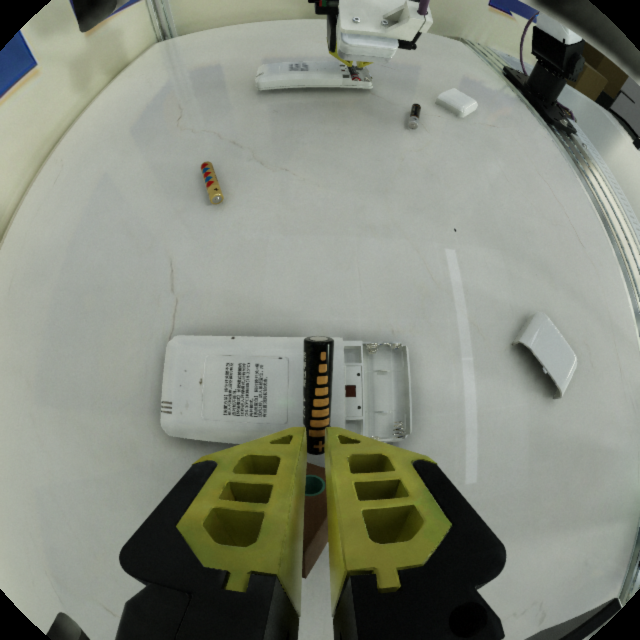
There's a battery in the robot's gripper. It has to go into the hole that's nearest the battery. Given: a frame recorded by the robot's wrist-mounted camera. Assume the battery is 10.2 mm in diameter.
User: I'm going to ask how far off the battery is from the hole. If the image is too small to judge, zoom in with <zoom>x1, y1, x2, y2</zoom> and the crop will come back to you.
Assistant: <zoom>260, 330, 450, 520</zoom>
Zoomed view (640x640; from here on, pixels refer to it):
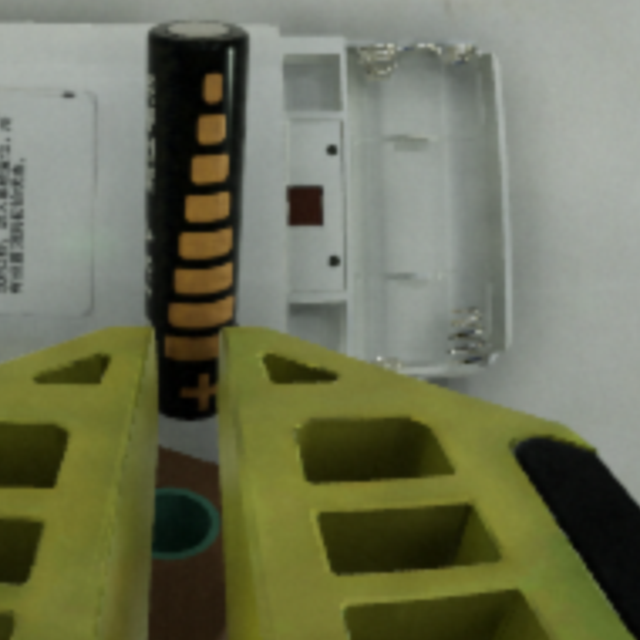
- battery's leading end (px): (188, 405)
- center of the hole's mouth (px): (168, 522)
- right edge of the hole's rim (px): (211, 522)
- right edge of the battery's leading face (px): (232, 405)
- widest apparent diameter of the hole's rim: 86 px
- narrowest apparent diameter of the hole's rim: 60 px
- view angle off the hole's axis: 43.3°
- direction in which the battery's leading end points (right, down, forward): [-0.03, 0.98, 0.17]
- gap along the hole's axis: 21.9 mm
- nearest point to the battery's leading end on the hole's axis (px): (167, 396)
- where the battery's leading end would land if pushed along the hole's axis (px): (187, 531)
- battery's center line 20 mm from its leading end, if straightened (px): (189, 259)
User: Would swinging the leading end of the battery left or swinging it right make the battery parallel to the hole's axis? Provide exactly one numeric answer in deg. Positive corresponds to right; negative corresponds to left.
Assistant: 0.9
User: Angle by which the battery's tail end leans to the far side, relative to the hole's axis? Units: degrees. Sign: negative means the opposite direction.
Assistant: 3.8
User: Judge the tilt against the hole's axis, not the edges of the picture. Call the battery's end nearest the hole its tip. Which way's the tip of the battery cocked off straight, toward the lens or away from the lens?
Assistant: Toward
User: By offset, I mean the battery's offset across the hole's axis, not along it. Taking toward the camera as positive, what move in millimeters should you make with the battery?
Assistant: -1.6 mm
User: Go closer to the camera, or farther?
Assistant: Farther.
